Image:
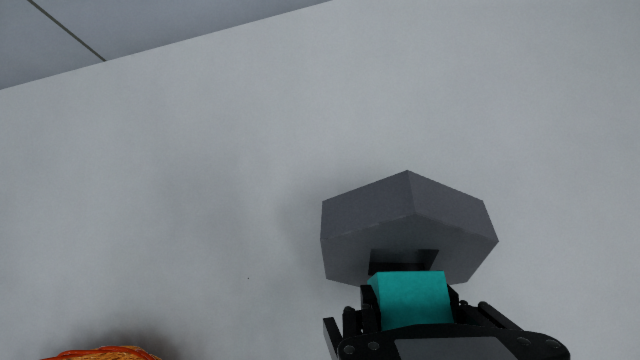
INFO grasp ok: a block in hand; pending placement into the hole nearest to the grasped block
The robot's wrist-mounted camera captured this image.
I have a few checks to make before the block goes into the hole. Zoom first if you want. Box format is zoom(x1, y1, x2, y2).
zoom(370, 220, 490, 340)
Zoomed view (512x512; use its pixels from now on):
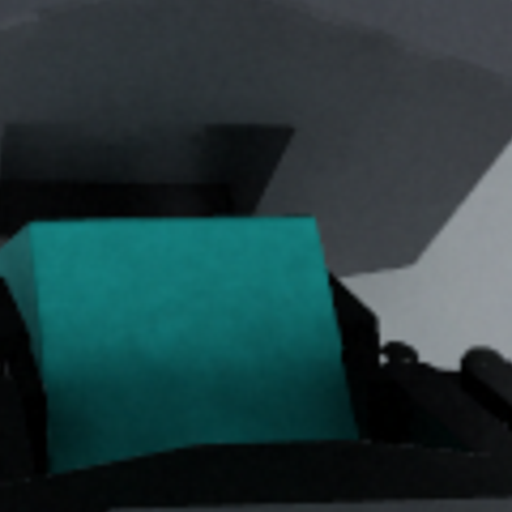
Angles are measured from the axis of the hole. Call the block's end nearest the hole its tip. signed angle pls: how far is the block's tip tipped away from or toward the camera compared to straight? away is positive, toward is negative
-15°
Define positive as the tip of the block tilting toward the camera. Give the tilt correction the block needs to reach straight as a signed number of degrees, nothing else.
-15
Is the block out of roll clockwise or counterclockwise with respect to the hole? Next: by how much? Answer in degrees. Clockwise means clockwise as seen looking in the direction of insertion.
Clockwise, 5°
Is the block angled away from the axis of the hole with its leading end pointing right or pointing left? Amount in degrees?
0°
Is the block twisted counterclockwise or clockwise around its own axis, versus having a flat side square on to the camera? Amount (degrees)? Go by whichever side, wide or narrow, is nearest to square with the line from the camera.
Clockwise, 15°
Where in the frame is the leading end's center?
[136, 237]
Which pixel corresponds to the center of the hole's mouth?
[129, 186]
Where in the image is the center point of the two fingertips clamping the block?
[146, 335]
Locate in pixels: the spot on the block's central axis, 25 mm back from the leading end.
[162, 419]
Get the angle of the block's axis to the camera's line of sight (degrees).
83°
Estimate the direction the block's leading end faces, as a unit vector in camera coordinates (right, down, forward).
[-0.02, -0.90, 0.44]
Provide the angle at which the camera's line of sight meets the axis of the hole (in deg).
65°
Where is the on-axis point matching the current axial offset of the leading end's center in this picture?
[136, 237]
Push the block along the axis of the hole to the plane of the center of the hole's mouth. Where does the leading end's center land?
[129, 186]
